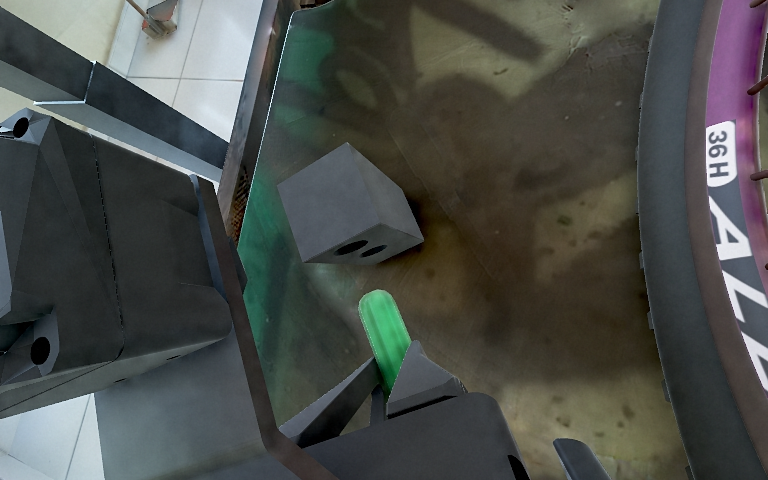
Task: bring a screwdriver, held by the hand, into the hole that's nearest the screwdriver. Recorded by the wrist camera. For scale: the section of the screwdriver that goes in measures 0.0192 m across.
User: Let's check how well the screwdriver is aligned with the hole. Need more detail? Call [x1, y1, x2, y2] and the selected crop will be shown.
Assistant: [290, 210, 480, 400]
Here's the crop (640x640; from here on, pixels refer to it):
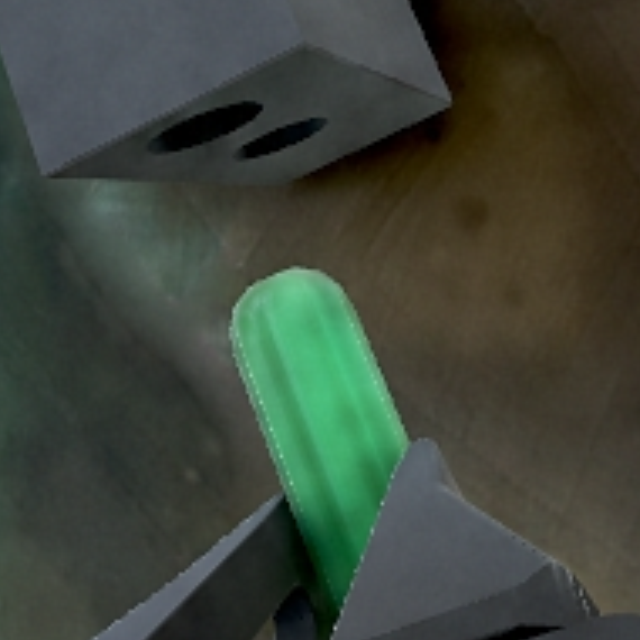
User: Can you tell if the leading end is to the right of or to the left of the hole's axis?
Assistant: Right
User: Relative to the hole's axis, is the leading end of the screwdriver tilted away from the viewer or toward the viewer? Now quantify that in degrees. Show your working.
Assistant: If it were straight, the screwdriver would be seen about 85° from end-on
It's seen about 84° from end-on
Its rear end leans 85 - 84 = 1° toward the viewer, so its leading end points away from the viewer
Final answer: Away, 1°
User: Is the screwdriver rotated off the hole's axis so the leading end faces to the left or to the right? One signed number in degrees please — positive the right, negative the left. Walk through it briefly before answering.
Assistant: Leading end at (272, 275)
30 mm back along its center line: (347, 465)
If it were straight, that would be at (345, 466)
The difference has a component of 1.9 px to the right
At about 6.8 px/mm, that's 1.9 / 6.8 = 0.3 mm
Its rear end leans asin(0.3 / 30) = 1° that way, so its leading end points to the left
Final answer: -1
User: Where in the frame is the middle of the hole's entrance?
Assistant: (205, 128)
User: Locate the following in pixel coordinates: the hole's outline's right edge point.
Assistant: (263, 106)
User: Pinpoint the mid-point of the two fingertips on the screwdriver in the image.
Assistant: (370, 501)
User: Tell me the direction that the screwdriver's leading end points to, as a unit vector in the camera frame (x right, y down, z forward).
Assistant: [-0.38, -0.89, 0.25]
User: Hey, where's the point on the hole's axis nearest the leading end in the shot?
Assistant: (263, 282)
